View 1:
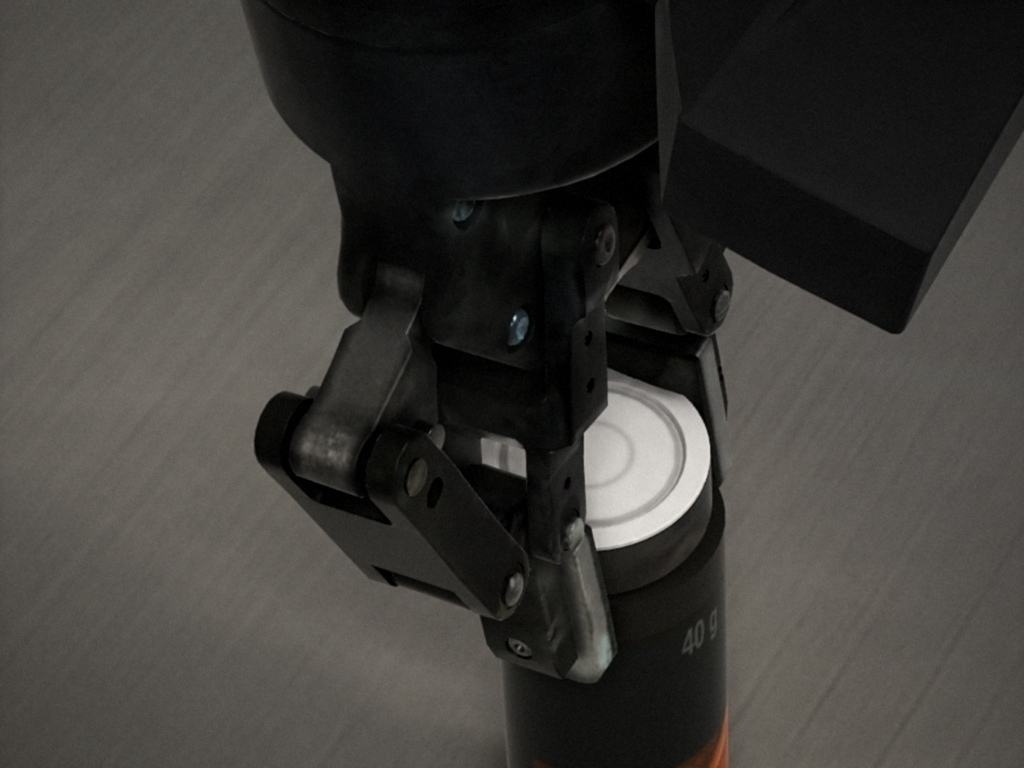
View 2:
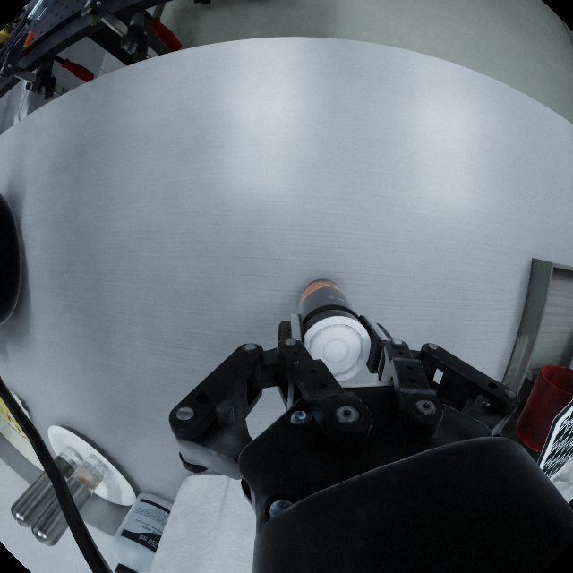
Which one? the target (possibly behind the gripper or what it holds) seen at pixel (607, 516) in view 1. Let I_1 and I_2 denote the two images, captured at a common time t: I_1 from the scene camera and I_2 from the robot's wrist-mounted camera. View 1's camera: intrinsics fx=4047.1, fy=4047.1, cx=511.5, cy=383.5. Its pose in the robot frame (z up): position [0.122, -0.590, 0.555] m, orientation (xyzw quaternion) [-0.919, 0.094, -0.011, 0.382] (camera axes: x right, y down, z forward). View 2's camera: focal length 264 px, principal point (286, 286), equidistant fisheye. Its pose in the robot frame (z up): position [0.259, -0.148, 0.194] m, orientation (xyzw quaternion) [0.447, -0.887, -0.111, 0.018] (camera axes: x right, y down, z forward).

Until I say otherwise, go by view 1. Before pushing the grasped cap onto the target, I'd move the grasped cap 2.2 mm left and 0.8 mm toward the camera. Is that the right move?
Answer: Not yet. That move goes the wrong way. Tilt the grasped cap's rear end 4° away from the camera, pivoting on its leading end. Shift the grasped cap 2.2 mm right and 0.8 mm toward the camera. Then slide it straight on.
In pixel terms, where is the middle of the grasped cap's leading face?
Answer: (593, 501)
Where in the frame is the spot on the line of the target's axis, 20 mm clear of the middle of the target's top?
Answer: (603, 435)
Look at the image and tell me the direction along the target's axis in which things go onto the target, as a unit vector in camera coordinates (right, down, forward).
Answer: [0.05, 0.70, 0.71]
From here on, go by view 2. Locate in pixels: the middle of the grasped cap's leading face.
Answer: (332, 342)
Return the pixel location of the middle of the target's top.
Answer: (331, 336)
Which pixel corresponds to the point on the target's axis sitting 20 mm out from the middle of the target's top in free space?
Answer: (334, 351)
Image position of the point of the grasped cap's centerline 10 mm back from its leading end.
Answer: (335, 349)
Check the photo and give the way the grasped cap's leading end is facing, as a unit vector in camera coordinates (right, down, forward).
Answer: [0.00, -0.19, 0.98]
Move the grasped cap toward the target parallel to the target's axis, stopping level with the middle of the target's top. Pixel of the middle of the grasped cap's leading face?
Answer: (331, 340)
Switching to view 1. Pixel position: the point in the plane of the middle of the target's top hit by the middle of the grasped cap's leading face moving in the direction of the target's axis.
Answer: (594, 514)
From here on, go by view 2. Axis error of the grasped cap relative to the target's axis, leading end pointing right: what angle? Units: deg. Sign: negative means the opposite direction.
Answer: -4
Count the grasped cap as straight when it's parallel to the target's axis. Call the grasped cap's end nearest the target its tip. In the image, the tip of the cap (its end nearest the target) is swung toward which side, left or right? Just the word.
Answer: left
